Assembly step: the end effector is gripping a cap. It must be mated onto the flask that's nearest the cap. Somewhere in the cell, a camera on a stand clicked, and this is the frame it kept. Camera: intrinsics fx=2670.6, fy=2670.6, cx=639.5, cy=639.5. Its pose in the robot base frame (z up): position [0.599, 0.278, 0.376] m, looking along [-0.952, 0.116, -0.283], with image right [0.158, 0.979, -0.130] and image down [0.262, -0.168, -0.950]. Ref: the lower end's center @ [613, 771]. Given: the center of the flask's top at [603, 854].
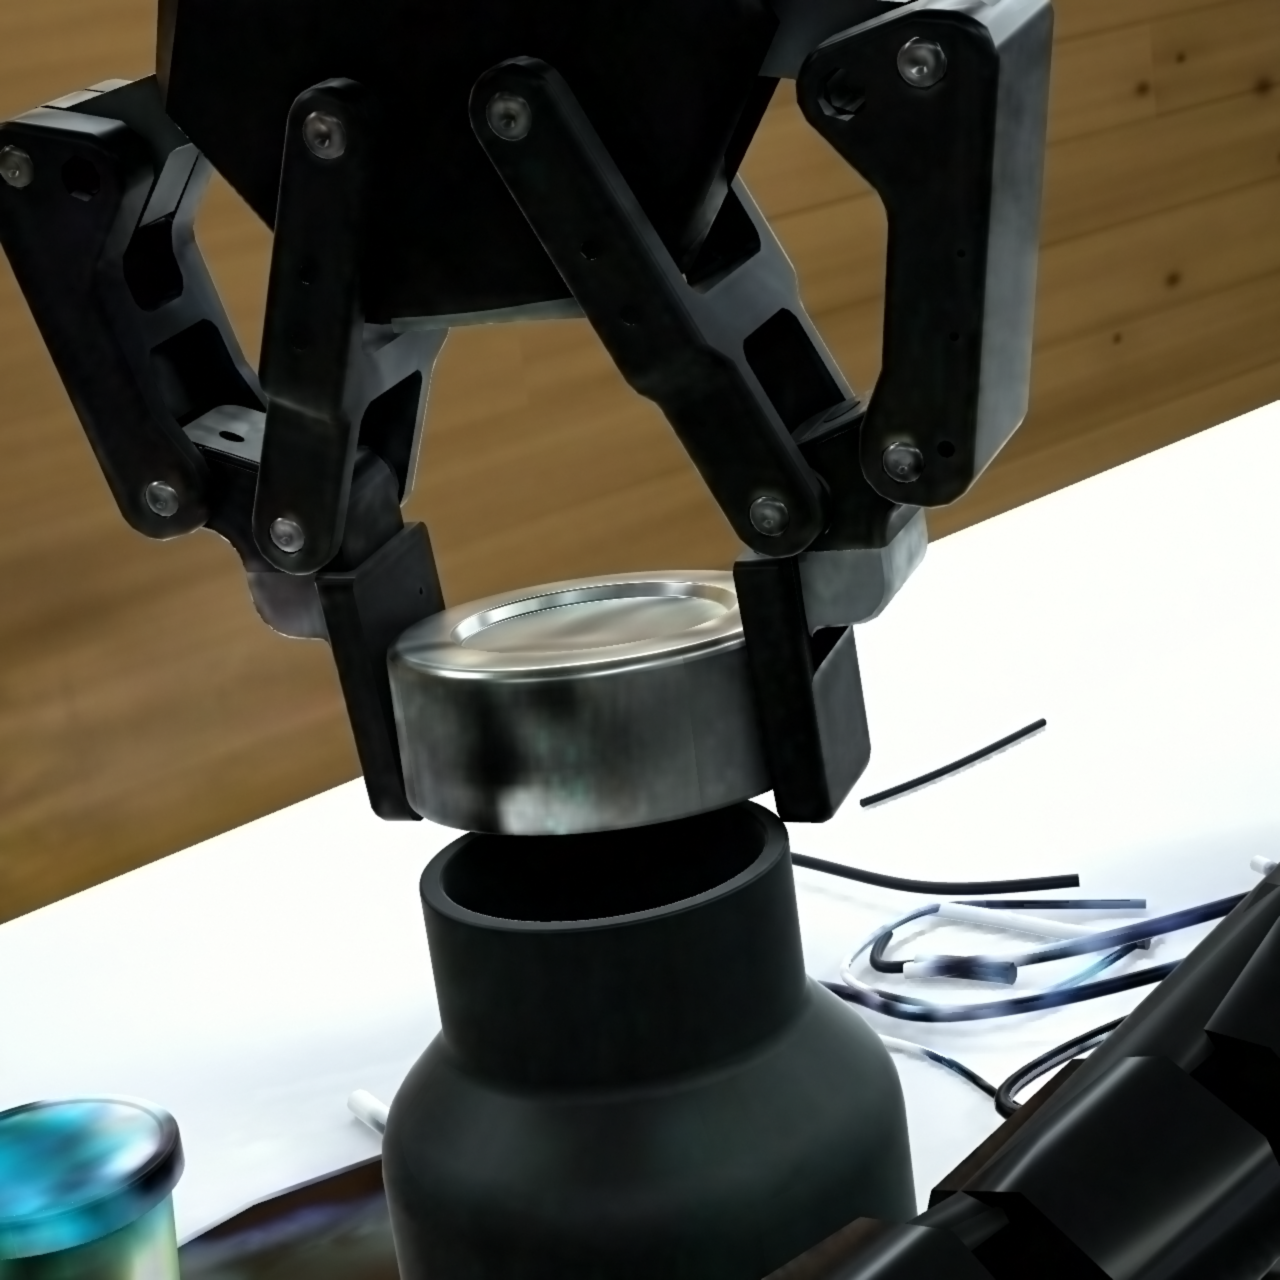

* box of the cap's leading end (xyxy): [407, 713, 819, 837]
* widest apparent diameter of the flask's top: 373 px
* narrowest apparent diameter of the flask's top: 134 px
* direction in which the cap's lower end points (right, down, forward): [0.12, 0.97, 0.22]
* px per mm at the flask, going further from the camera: 2.7
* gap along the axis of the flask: 0.005 m
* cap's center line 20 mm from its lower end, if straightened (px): [593, 631]
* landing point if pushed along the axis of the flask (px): [618, 805]
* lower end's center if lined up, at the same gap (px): [597, 818]
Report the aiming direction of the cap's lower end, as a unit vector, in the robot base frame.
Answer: [0.06, -0.02, -1.00]
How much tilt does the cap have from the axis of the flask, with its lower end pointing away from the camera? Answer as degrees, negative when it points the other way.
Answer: -4
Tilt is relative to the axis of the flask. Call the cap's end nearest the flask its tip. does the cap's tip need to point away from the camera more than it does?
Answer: yes
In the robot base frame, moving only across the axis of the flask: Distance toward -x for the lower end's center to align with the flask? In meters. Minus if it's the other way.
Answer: -0.017
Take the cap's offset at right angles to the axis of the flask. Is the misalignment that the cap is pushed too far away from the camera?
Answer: Yes
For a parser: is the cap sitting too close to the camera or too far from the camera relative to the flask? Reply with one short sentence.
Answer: It is too far from the camera.
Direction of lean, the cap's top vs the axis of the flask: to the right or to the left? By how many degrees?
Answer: right, 1°
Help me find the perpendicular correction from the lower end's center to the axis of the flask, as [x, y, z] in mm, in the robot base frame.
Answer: [17.3, -4.7, 0.0]
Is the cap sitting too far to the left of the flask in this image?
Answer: No
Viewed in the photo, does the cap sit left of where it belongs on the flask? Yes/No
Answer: No
